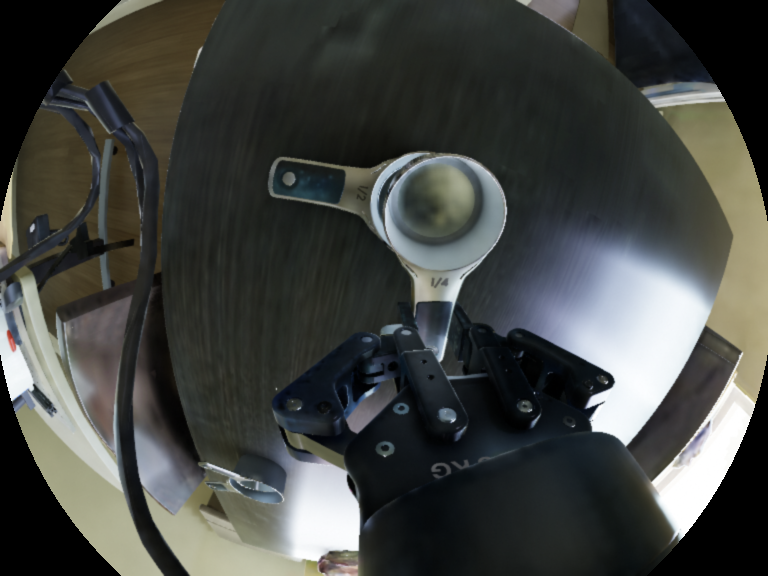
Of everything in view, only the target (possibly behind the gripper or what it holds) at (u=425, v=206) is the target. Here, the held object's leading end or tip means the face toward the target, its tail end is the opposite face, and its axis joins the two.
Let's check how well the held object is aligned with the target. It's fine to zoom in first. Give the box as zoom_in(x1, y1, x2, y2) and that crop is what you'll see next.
zoom_in(330, 80, 550, 300)
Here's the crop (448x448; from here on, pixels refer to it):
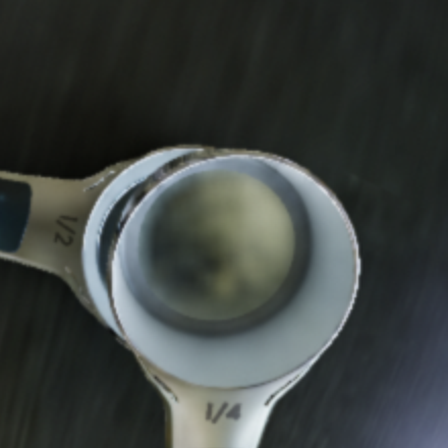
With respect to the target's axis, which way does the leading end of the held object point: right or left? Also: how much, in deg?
0°
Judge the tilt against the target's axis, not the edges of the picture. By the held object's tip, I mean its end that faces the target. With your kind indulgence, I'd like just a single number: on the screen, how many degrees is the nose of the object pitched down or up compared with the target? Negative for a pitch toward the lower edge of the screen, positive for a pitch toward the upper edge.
+15°
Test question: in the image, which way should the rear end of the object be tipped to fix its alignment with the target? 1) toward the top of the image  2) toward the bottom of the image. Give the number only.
1
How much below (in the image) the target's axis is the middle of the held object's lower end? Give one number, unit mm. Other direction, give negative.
-4.7
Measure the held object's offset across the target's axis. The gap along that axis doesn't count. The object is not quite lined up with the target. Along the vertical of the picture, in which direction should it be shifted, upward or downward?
Downward
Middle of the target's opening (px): (194, 258)
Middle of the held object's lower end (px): (217, 247)
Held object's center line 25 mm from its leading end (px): (238, 280)
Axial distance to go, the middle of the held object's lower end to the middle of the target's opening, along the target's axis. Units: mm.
Hard to tell from nearly end-on: probably 22 to 41 mm. A side view would settle it.
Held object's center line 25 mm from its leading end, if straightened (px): (240, 252)
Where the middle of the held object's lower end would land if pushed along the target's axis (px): (198, 243)
